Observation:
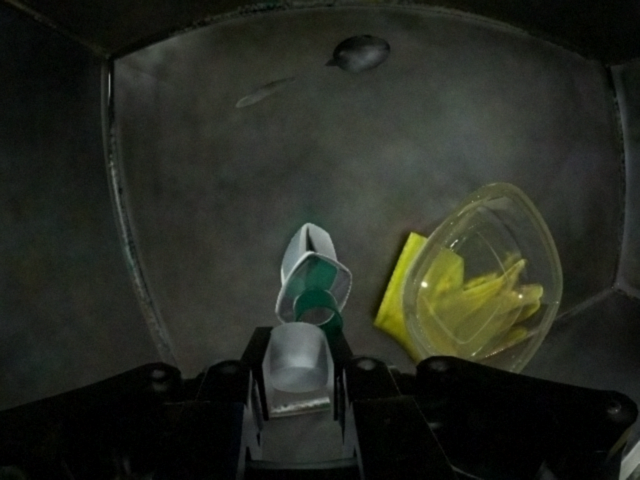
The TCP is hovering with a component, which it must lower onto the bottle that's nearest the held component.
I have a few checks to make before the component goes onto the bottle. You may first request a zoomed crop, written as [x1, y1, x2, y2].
[190, 240, 370, 420]
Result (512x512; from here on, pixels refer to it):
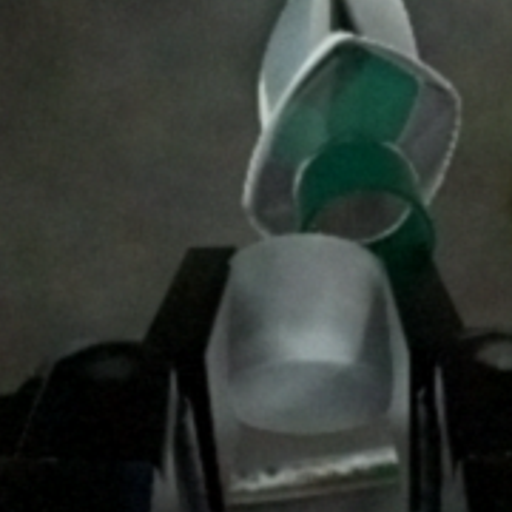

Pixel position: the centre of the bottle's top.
(366, 245)

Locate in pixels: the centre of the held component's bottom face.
(303, 282)

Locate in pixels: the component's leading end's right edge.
(385, 275)

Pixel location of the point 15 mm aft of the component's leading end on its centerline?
(308, 376)

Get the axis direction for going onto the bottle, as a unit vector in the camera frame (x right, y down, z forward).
[-0.10, -0.21, 0.97]

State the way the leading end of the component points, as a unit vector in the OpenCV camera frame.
[-0.09, -0.58, 0.81]

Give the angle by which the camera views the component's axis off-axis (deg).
56 degrees

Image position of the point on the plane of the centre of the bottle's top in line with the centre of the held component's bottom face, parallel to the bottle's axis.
(302, 258)

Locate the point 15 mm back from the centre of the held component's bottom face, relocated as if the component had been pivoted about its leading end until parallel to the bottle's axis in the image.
(306, 346)

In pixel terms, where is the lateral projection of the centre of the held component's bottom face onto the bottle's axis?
(371, 268)

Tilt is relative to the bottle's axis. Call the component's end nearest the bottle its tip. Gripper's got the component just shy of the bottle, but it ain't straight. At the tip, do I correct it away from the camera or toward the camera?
Away

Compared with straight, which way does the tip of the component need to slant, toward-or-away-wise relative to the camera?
Away from the camera

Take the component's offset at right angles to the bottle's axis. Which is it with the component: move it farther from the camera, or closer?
Move it closer to the camera, 1.1 mm.

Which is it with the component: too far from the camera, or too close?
Too far from the camera, 1.1 mm.

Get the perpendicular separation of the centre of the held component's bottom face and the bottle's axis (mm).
9.6 mm
